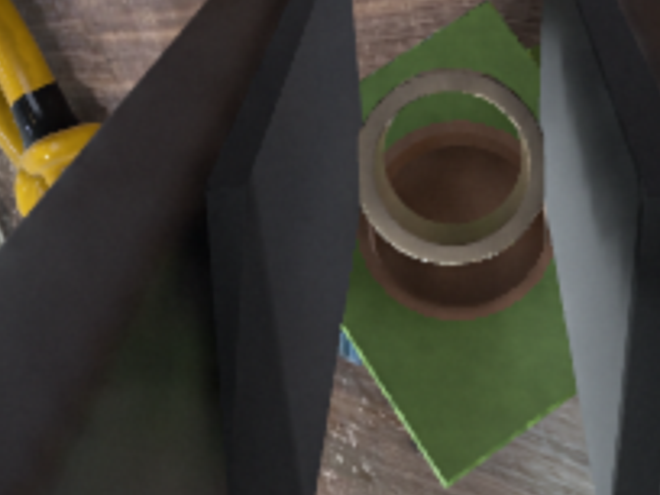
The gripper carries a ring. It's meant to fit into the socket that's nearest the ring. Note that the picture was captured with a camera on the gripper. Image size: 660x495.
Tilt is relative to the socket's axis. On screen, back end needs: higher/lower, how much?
Higher, 24.0°
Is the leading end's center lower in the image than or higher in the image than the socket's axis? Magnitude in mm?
higher, 2 mm
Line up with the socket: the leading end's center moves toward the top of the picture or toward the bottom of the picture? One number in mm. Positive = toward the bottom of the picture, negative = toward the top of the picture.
2
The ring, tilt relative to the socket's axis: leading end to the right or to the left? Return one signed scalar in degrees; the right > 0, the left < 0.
-1.3
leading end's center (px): [452, 155]
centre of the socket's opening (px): [457, 217]
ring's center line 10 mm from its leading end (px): [451, 167]
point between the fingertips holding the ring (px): [452, 49]
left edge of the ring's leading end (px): [364, 156]
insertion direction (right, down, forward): [0.01, 0.26, 0.97]
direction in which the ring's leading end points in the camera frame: [-0.02, -0.15, 0.99]
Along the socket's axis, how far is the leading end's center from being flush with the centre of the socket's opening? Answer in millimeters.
Hard to tell when looking along the axis: roughly 19 to 33 mm. A look from the side would help.
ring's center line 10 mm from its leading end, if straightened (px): [449, 128]
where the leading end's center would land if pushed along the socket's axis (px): [459, 206]
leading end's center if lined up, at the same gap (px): [451, 169]
